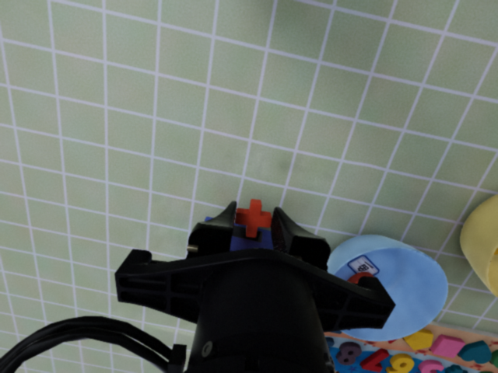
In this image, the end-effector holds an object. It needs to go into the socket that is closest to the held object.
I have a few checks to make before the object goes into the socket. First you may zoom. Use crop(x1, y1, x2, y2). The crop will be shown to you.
crop(210, 170, 310, 270)
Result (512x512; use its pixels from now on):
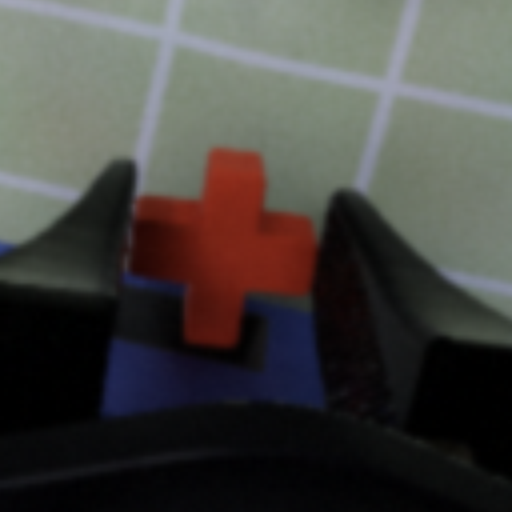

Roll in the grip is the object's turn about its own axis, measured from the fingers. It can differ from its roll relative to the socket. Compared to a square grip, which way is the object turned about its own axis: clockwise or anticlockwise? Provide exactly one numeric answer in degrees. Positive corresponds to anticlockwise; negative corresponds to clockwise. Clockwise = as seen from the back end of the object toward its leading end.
-1

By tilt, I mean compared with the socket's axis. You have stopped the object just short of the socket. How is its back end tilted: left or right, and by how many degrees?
Left, 7°

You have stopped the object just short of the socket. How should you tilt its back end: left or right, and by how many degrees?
Right, 7°

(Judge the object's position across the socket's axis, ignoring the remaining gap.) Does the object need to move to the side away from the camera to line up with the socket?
Yes

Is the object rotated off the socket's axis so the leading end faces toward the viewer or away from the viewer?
toward

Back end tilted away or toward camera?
away

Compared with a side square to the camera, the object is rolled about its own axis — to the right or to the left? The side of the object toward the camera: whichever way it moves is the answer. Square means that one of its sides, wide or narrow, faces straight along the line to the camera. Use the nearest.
right

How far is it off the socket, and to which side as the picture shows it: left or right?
6.9 mm to the right

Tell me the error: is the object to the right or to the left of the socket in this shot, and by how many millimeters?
To the right, 6.9 millimeters
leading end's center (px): x=208, y=330
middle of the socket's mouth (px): x=172, y=322
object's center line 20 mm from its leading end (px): x=226, y=229
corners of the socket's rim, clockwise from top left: x=91, y=277, x=261, y=316, x=256, y=369, x=78, y=328
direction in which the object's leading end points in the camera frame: [-0.15, 0.95, 0.28]
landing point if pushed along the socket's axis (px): x=203, y=347
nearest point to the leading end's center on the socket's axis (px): x=177, y=305
